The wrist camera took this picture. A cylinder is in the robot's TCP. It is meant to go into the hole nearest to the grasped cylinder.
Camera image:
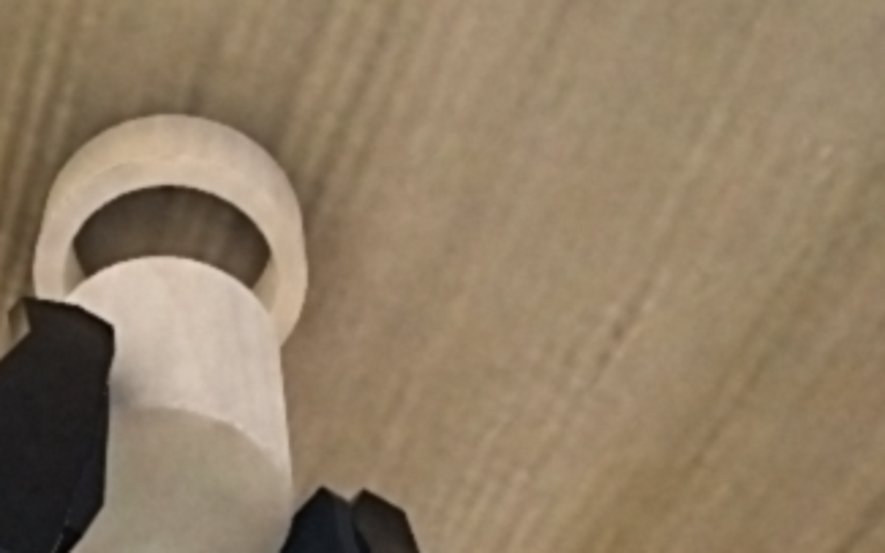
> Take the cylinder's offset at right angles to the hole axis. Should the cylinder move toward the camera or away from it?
away
